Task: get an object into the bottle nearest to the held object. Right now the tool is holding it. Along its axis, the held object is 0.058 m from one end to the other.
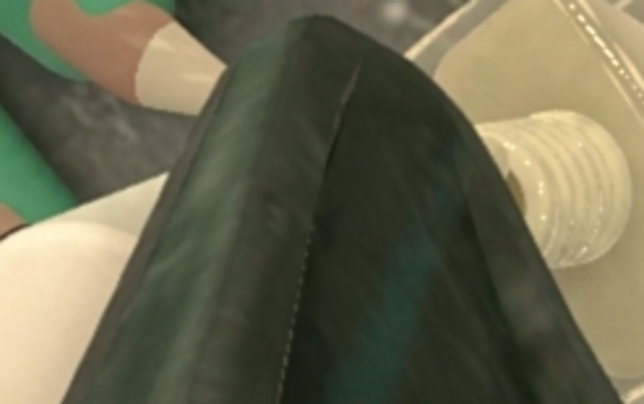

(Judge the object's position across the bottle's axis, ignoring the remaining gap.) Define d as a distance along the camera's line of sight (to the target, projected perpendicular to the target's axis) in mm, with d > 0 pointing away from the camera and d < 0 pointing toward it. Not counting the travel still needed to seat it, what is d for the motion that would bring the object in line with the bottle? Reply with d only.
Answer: 3.2
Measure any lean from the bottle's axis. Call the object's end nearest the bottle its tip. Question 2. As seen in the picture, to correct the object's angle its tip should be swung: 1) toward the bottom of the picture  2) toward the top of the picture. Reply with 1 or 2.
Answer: 1
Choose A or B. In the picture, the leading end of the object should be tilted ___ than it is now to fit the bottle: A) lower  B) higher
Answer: A
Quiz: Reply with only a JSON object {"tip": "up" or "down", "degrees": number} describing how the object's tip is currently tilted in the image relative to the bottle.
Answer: {"tip": "up", "degrees": 9}
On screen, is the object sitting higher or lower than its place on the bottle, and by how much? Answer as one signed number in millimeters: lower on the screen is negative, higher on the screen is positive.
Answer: +3.1 mm
